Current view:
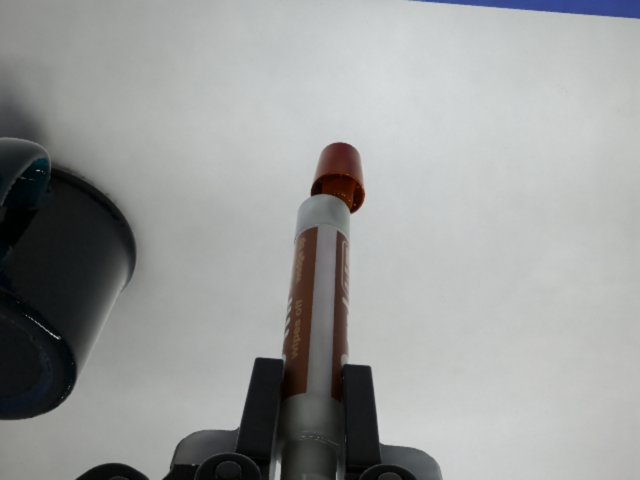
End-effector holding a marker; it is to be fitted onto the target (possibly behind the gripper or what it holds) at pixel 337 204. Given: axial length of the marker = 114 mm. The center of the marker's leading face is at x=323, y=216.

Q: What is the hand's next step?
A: Move the marker 4.0 mm to the right and 3.3 mm toward the viewer. Then slide it straight on.

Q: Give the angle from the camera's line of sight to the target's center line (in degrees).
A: 34.2

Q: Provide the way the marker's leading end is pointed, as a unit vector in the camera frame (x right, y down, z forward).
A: [0.04, -0.61, 0.79]

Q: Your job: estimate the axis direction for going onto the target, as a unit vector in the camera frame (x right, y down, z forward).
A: [0.05, -0.60, 0.80]

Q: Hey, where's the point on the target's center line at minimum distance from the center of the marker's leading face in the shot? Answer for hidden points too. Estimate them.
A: x=336, y=208

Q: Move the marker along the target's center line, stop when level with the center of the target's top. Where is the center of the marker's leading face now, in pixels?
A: x=324, y=211

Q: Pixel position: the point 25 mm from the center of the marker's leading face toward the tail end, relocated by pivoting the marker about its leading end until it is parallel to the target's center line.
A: x=319, y=264
